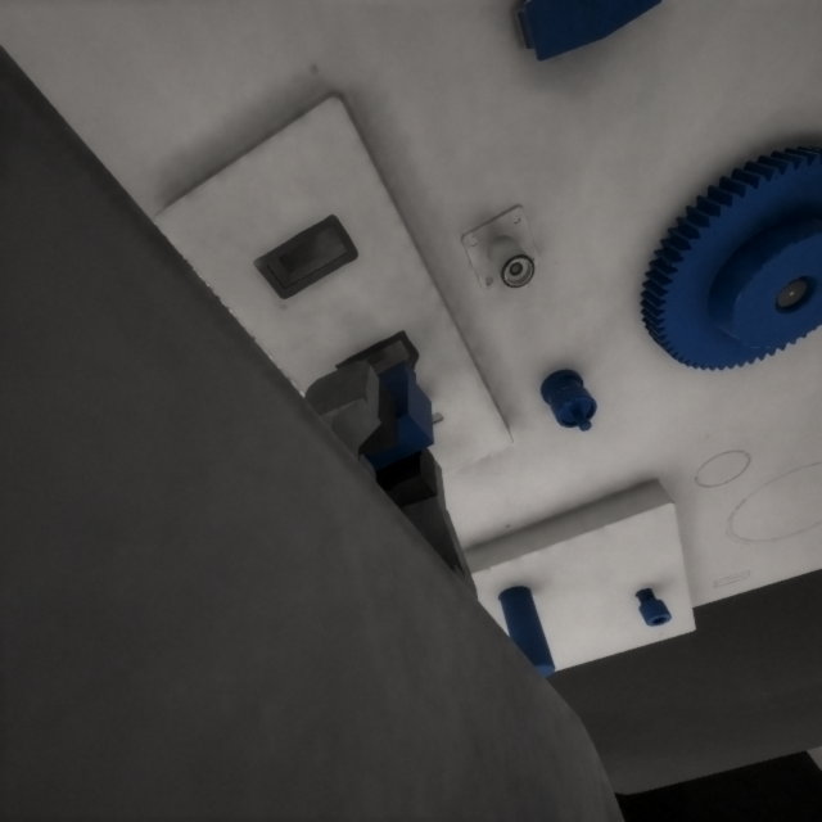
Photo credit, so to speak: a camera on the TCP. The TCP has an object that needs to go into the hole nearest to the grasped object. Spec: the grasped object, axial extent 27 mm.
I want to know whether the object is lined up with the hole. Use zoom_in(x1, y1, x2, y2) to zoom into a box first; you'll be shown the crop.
zoom_in(300, 300, 450, 450)
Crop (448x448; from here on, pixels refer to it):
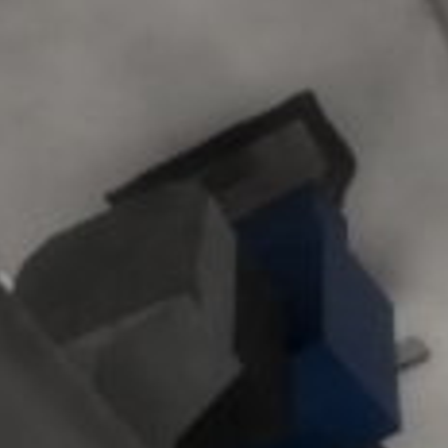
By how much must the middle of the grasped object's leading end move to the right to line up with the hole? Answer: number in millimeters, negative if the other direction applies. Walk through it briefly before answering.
Leading end at (264, 244), hole at (241, 196)
Gap along the axis ≈ 4.7 mm
Pushed straight in, it lands at (261, 217)
Its miss has a component of 17.9 px to the right
Scale that way ≈ 9.96 px/mm
Offset = 17.9 / 9.96 = 1.8 mm
Answer: -1.8
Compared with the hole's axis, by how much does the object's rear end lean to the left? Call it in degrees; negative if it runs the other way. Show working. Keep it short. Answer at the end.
Leading end at (264, 244)
10 mm back along its center line: (262, 309)
If it were straight, that would be at (271, 307)
The difference has a component of 9.2 px to the left
At about 10.82 px/mm, that's 9.2 / 10.82 = 0.9 mm
Its rear end leans asin(0.9 / 10) = 5° that way, so its leading end points to the right
Answer: 5
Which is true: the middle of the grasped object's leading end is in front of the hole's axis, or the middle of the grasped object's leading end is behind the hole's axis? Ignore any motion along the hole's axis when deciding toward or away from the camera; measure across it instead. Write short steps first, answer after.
Leading end at (264, 244), hole at (241, 196)
Gap along the axis ≈ 4.7 mm
Pushed straight in, it lands at (261, 217)
Its miss has a component of 22.7 px away from the viewer
Scale that way ≈ 8.34 px/mm
Offset = 22.7 / 8.34 = 2.7 mm
Answer: Behind
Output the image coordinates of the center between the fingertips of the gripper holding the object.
(236, 362)
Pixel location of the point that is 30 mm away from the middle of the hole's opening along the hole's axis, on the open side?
(258, 396)
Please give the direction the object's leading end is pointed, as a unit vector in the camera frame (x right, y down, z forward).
[-0.02, -0.65, 0.76]
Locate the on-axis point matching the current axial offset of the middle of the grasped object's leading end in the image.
(244, 223)
